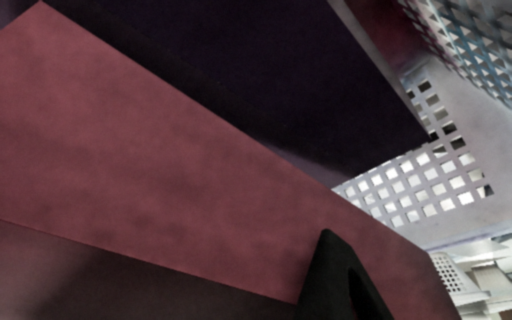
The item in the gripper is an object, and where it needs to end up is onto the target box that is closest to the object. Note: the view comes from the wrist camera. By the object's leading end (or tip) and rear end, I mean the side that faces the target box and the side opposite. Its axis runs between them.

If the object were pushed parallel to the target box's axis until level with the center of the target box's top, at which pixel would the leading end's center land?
(265, 132)
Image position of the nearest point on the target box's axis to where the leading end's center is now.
(237, 217)
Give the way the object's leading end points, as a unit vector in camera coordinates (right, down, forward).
[-0.07, -0.71, 0.70]
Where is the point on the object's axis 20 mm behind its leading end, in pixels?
(283, 250)
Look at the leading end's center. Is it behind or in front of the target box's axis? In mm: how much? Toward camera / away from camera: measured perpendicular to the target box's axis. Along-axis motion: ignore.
0.9 mm in front
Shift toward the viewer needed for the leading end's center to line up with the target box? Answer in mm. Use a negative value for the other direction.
-0.9
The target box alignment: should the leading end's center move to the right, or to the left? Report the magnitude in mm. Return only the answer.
19.4 mm left
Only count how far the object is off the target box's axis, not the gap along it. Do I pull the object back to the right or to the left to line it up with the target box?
left
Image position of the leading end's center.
(278, 211)
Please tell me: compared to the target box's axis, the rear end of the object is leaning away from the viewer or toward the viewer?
Toward
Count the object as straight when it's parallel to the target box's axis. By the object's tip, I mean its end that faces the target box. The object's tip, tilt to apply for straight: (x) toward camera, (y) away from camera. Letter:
x
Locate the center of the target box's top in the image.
(230, 137)
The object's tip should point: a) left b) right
a
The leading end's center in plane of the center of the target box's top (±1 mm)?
No
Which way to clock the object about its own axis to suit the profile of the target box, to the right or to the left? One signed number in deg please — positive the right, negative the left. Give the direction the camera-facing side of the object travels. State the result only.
2
